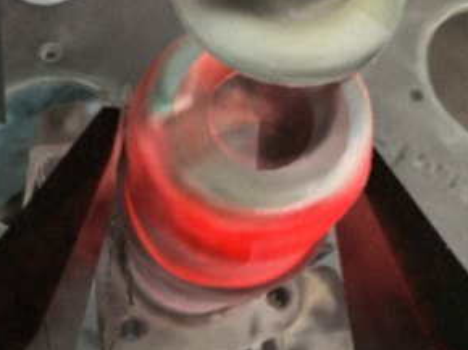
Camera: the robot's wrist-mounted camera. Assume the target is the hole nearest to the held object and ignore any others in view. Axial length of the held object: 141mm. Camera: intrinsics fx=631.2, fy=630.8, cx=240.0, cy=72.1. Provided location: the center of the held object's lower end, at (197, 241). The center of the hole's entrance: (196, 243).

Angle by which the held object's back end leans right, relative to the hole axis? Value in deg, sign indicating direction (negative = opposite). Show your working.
Leading end at (197, 241)
50 mm back along its center line: (210, 217)
If it were straight, that would be at (215, 205)
The difference has a component of 4.6 px left
At about 3.61 px/mm, that's 4.6 / 3.61 = 1.3 mm
Its back end leans asin(1.3 / 50) = 1° that way, so its leading end points right
Final answer: -1
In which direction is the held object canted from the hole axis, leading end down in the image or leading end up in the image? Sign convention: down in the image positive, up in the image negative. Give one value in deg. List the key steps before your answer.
Leading end at (197, 241)
50 mm back along its center line: (210, 217)
If it were straight, that would be at (215, 205)
The difference has a component of 12.0 px down in the image
At about 3.6 px/mm, that's 12.0 / 3.6 = 3.3 mm
Its back end leans asin(3.3 / 50) = 4° that way, so its leading end points up in the image
Final answer: -4
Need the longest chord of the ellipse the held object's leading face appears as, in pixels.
137 px
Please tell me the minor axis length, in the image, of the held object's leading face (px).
132 px
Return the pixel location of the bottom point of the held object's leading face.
(195, 313)
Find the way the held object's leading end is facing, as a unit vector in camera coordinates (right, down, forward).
[-0.13, 0.38, 0.92]
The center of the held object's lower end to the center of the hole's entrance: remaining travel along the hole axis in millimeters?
Hard to tell from nearly end-on: roughly 0 to 19 mm. A look from the side would settle it.
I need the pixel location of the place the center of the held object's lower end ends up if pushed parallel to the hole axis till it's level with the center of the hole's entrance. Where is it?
(197, 243)
